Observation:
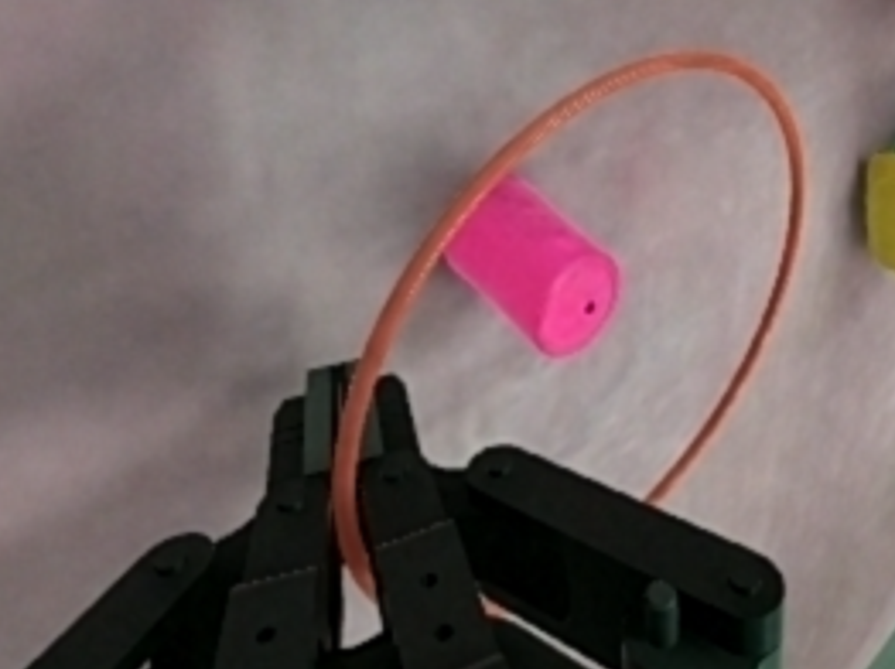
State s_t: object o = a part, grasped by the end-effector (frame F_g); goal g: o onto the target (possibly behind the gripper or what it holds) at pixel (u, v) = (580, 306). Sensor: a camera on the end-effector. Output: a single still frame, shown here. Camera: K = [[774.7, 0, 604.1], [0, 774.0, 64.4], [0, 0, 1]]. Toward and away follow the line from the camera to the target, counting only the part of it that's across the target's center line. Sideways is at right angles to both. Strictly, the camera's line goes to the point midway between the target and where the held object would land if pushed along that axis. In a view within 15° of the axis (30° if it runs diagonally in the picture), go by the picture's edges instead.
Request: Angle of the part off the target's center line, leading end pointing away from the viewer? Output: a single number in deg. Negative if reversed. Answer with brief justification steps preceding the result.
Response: If it were straight, the part would be seen about 56° from end-on
It's seen about 59° from end-on
Its rear end leans 59 - 56 = 3° away from the viewer, so its leading end points toward the viewer
Final answer: -3

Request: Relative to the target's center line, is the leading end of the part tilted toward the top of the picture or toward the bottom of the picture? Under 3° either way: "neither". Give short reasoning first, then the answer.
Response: Leading end at [618, 334]
10 mm back along its center line: [647, 358]
If it were straight, that would be at [647, 356]
The difference has a component of 0.8 px toward the bottom of the picture
At about 4.44 px/mm, that's 0.8 / 4.44 = 0.2 mm
Its rear end leans asin(0.2 / 10) = 1° that way, so its leading end points toward the top of the picture
Final answer: neither

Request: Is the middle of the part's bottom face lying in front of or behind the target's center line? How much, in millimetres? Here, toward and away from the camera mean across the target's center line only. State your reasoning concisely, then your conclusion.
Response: Leading end at [618, 334], target at [580, 306]
Gap along the axis ≈ 7.9 mm
Pushed straight on, it lands at [596, 318]
Its miss has a component of 19.8 px away from the viewer
Scale that way ≈ 2.44 px/mm
Offset = 19.8 / 2.44 = 8.1 mm
Final answer: 8.1 mm behind
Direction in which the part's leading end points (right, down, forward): [-0.68, -0.31, 0.67]
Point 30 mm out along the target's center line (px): [670, 373]
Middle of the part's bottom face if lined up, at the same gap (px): [602, 322]
